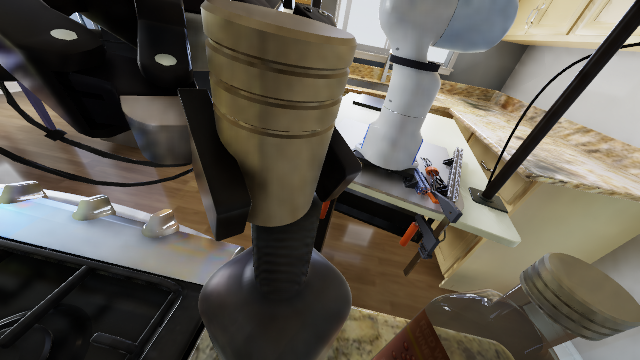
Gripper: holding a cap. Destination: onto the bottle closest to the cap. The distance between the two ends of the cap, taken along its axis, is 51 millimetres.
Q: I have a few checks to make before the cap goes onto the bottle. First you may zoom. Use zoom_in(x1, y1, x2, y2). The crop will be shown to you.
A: zoom_in(100, 0, 460, 360)
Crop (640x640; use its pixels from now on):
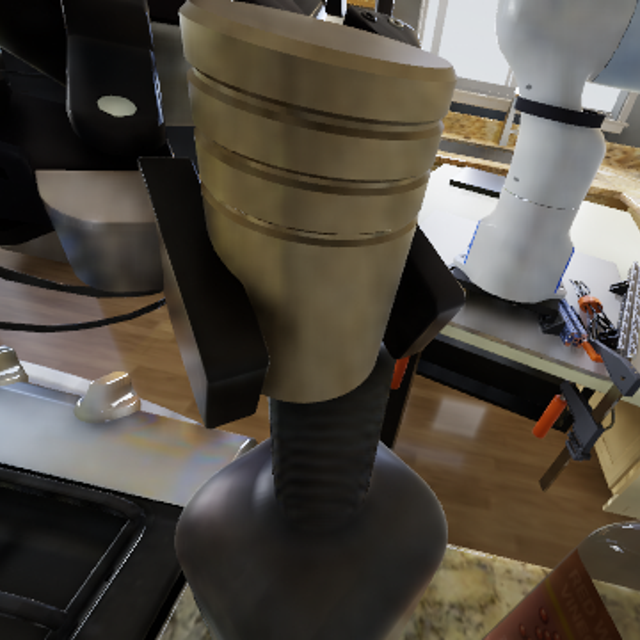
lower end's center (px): [305, 342]
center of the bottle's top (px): [333, 345]
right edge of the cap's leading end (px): [377, 347]
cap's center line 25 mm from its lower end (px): [314, 233]
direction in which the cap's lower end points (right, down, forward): [-0.21, 0.74, 0.64]
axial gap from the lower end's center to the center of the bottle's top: 4.1 mm
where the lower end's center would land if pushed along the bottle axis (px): [304, 356]
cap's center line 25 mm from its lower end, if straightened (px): [307, 226]

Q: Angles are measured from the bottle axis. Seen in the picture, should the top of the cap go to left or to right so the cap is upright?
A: left

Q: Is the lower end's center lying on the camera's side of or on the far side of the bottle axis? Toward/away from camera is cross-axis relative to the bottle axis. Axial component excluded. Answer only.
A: camera's side

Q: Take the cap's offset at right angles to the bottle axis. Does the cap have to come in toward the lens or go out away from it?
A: out

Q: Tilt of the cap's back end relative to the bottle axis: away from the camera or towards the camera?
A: towards
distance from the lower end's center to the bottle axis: 7.2 mm
